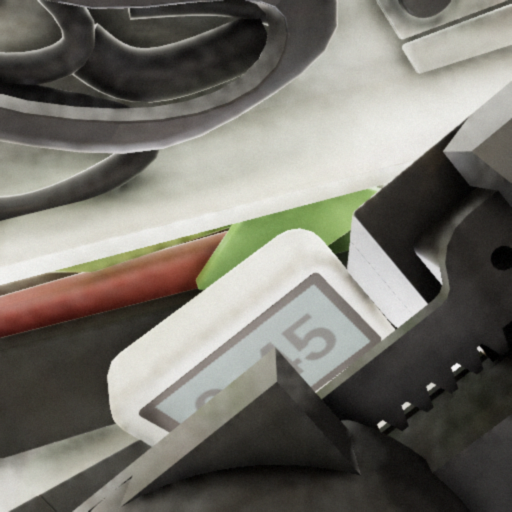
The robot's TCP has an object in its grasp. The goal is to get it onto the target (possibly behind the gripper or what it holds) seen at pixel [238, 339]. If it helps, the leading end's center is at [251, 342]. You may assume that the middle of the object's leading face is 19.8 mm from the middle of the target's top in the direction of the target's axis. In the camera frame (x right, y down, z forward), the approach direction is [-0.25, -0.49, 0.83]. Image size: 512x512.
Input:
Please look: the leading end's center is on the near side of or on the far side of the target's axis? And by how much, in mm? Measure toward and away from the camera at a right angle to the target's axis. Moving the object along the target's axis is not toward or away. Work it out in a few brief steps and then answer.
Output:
Leading end at [251, 342], target at [238, 339]
Gap along the axis ≈ 19.8 mm
Pushed straight on, it lands at [236, 304]
Its miss has a component of 33.1 px to the near side
Scale that way ≈ 2.35 px/mm
Offset = 33.1 / 2.35 = 14.1 mm
Answer: Near side, 14.1 mm
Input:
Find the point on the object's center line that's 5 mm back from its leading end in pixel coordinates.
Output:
[255, 352]
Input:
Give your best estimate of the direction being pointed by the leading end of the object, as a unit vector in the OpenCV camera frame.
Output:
[-0.27, -0.45, 0.85]
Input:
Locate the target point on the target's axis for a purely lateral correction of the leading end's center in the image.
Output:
[252, 378]
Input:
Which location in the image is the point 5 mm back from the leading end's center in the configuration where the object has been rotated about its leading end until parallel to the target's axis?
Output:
[255, 352]
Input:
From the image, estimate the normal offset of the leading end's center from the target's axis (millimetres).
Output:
14.6 mm
